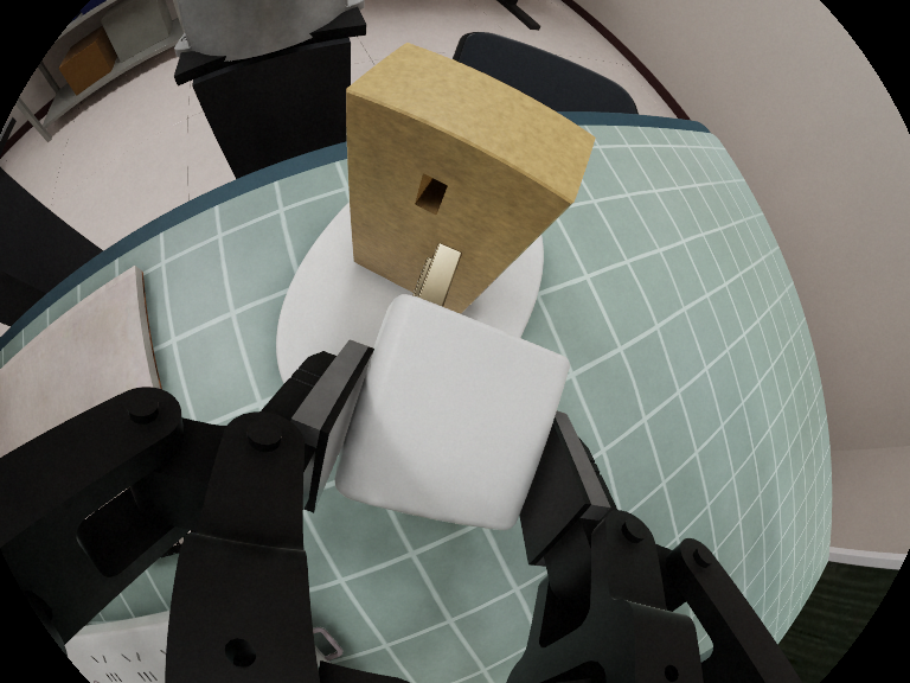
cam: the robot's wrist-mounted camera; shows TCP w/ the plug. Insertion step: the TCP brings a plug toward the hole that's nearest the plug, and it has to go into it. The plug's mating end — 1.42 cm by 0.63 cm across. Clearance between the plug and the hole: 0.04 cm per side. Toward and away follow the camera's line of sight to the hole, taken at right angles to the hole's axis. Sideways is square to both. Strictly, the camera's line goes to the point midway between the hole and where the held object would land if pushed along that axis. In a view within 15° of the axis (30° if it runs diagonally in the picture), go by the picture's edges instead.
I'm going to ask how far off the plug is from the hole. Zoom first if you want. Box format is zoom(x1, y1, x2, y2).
zoom(310, 110, 720, 520)
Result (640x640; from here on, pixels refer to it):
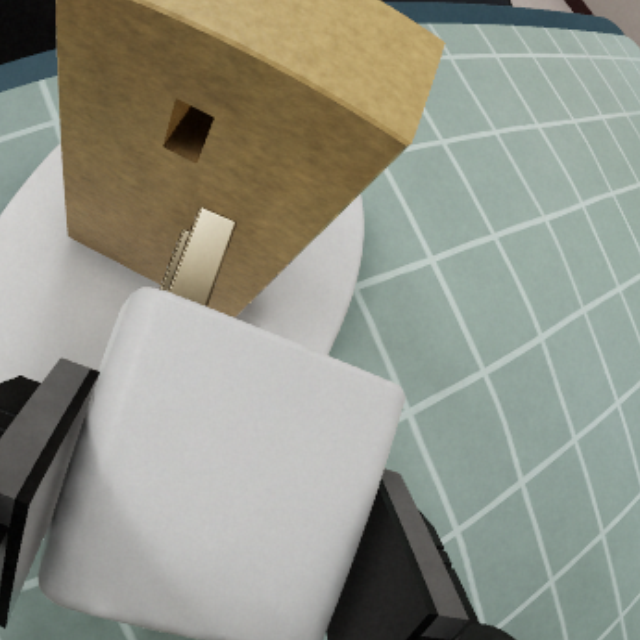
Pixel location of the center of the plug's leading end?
[207, 225]
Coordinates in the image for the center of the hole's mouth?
[186, 132]
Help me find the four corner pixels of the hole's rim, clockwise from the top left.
[175, 97], [214, 117], [196, 164], [162, 146]
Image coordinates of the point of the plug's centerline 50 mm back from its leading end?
[104, 522]
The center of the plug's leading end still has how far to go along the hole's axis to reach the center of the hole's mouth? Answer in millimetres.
13 mm
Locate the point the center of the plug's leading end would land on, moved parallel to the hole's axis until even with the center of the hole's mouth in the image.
[240, 168]
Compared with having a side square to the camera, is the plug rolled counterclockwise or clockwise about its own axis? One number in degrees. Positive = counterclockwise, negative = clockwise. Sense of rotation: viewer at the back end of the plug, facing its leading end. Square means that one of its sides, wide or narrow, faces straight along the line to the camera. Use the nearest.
-8
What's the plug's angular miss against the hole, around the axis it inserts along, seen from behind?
6 degrees clockwise
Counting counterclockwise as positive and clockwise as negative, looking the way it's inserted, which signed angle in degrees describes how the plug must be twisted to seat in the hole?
6°
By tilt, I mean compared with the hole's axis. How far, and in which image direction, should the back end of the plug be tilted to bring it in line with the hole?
9° to the left
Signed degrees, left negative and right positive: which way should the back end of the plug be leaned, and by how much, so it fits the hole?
-9°
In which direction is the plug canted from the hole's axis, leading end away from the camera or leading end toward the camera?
Toward
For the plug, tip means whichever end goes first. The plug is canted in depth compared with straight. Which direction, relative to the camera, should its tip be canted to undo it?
Away from the camera
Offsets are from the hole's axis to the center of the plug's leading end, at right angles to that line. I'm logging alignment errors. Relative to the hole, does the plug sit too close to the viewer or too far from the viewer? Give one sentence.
It sits too far from the viewer.
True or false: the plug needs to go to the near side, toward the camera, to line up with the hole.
True
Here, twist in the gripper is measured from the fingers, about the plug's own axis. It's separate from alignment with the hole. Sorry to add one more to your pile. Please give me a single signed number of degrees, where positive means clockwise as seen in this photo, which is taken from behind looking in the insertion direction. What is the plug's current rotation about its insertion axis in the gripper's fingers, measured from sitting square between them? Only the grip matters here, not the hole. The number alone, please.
7
